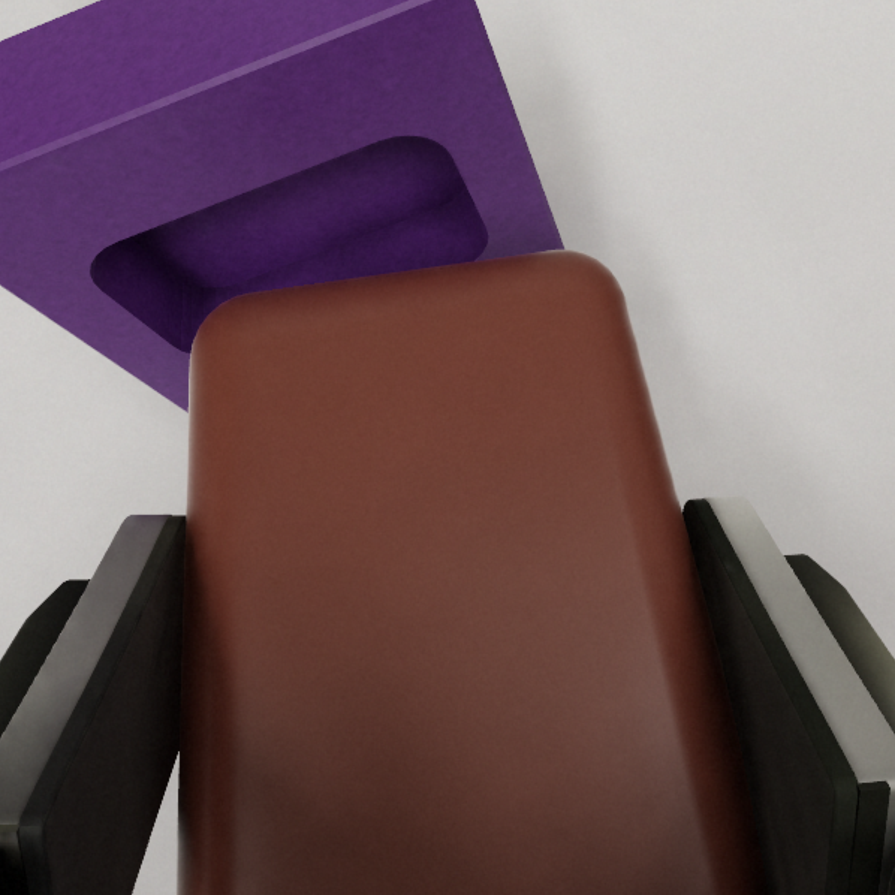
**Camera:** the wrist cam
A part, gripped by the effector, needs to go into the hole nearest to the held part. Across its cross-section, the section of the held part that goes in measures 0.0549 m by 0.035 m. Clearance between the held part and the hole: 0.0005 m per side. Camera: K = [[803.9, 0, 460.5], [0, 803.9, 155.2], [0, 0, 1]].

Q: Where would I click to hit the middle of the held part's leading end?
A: [410, 300]

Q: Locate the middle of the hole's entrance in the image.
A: [302, 258]

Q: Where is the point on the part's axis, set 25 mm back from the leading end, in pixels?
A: [432, 488]

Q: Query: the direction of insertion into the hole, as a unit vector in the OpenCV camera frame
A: [-0.23, -0.71, 0.66]

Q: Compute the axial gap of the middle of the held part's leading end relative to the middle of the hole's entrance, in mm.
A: 14.5

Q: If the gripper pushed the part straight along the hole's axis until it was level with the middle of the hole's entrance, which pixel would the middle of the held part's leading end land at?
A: [392, 221]

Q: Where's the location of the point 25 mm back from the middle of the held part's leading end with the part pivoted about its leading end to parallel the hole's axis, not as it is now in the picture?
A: [448, 473]

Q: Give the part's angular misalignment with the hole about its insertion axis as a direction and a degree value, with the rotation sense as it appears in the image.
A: clockwise 14 deg

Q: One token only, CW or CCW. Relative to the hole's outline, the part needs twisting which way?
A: CCW

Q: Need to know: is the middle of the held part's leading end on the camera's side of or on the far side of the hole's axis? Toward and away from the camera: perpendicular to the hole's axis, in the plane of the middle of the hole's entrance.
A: camera's side

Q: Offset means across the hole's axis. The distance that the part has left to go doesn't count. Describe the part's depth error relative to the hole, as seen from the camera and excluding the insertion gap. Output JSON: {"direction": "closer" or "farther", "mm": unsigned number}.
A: {"direction": "closer", "mm": 5.0}

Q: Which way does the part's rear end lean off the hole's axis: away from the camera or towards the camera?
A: away

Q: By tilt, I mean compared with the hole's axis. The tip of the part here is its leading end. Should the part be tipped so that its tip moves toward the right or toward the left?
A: Its tip should move toward the left.

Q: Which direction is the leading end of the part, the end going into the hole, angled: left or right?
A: right

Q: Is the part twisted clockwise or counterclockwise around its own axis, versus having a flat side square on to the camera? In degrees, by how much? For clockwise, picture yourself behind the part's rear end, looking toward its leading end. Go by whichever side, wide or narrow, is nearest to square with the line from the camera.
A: 1 degree counterclockwise
